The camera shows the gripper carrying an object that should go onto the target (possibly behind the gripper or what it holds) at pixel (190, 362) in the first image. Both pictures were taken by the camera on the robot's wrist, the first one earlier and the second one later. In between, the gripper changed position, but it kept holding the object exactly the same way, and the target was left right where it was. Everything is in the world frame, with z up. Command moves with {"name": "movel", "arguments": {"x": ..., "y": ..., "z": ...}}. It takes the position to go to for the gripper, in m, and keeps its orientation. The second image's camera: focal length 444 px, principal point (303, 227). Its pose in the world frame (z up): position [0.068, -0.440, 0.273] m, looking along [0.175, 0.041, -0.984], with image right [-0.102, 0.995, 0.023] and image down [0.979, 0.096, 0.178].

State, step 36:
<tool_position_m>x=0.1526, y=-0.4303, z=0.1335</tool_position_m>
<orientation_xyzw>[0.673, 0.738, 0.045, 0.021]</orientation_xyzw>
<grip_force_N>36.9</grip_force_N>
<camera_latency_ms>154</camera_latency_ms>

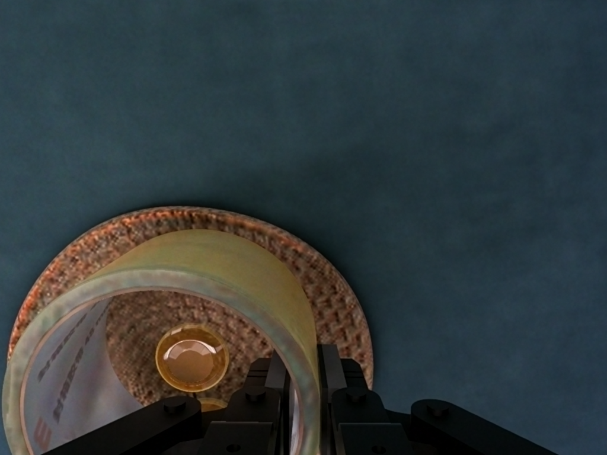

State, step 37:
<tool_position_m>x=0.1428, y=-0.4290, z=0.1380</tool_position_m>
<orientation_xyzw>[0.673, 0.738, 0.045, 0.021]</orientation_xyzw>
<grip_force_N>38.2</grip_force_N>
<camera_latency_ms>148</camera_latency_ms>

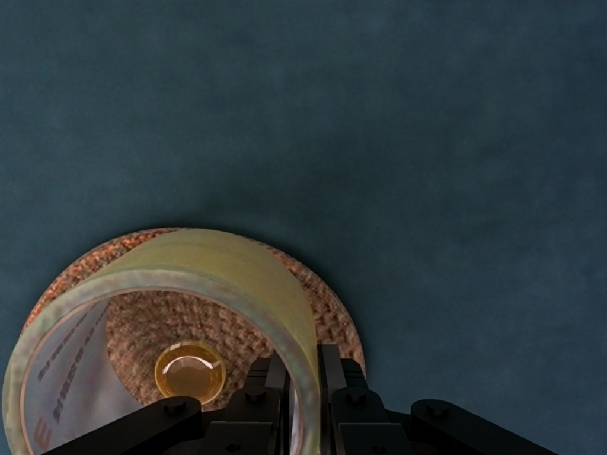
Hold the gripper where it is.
{"name": "movel", "arguments": {"x": 0.1428, "y": -0.4290, "z": 0.1380}}

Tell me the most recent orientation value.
[0.673, 0.738, 0.045, 0.021]
